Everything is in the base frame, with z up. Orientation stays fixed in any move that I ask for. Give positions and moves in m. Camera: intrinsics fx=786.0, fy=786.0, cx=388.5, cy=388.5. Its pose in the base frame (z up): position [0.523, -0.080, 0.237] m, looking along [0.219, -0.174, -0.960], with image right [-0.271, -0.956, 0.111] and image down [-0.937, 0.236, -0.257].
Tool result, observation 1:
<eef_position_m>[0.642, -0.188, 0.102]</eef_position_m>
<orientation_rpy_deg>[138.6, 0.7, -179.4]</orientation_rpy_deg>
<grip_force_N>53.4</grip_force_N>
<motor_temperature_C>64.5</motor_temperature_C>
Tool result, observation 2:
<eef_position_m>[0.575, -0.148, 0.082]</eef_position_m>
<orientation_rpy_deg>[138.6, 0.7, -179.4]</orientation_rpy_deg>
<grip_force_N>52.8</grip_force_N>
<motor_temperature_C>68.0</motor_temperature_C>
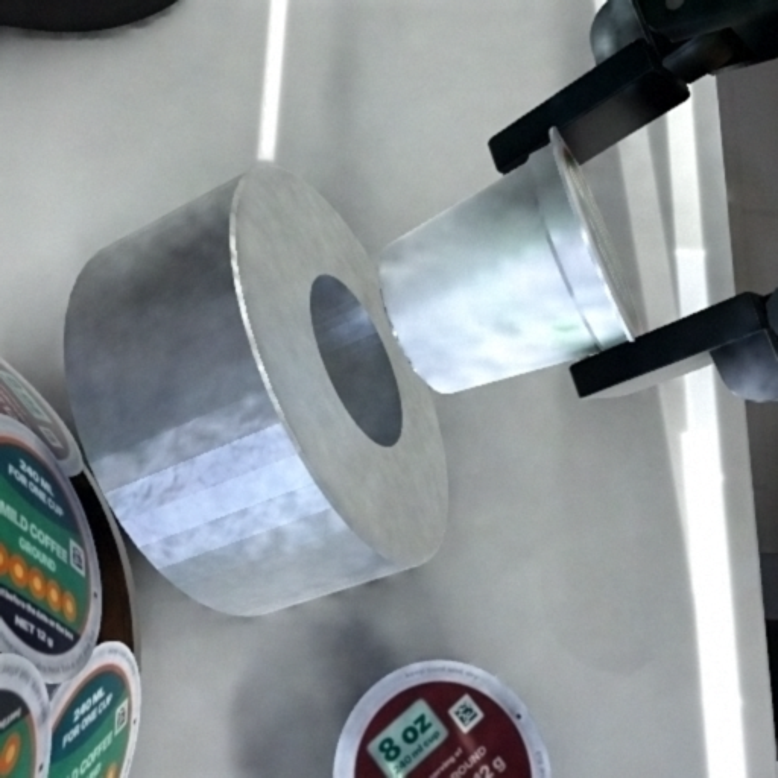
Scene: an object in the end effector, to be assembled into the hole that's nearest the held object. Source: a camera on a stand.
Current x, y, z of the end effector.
[0.575, -0.148, 0.082]
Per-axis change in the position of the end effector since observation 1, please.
[-0.067, 0.040, -0.020]
